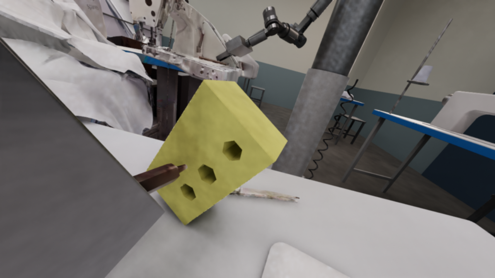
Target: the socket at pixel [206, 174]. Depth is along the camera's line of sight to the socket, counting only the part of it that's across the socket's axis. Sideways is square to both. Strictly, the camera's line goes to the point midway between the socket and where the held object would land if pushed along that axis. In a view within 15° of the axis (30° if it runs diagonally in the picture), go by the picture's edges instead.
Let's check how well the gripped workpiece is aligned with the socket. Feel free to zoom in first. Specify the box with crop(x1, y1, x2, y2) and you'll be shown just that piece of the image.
crop(140, 120, 240, 220)
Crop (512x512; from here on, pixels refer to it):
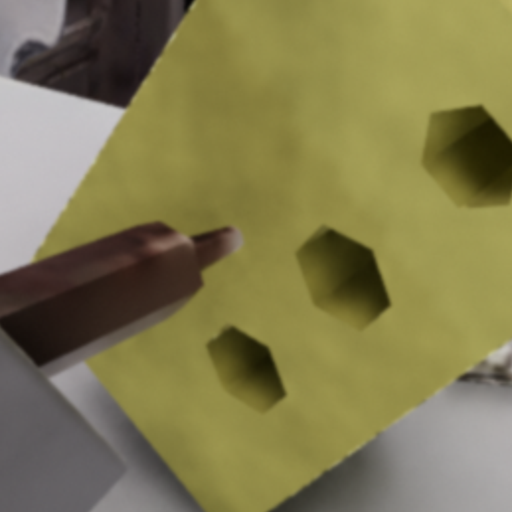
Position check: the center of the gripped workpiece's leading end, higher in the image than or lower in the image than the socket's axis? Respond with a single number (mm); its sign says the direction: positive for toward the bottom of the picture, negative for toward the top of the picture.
-8.9
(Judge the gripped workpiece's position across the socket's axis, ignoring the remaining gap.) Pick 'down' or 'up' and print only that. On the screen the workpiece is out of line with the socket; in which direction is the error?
up
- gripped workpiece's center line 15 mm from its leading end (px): [82, 302]
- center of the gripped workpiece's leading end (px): [234, 237]
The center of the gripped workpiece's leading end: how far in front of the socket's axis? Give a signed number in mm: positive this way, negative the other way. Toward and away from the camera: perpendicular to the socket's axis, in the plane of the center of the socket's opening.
-3.8
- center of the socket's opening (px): [342, 278]
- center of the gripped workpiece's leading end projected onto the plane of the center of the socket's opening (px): [268, 217]
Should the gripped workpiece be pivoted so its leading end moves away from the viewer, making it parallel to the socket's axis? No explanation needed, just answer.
no
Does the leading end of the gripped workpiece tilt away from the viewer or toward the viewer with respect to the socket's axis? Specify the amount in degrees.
away, 4°
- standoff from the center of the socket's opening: 4.4 mm
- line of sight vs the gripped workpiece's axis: 50°
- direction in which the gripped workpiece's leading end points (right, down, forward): [0.42, -0.17, 0.89]
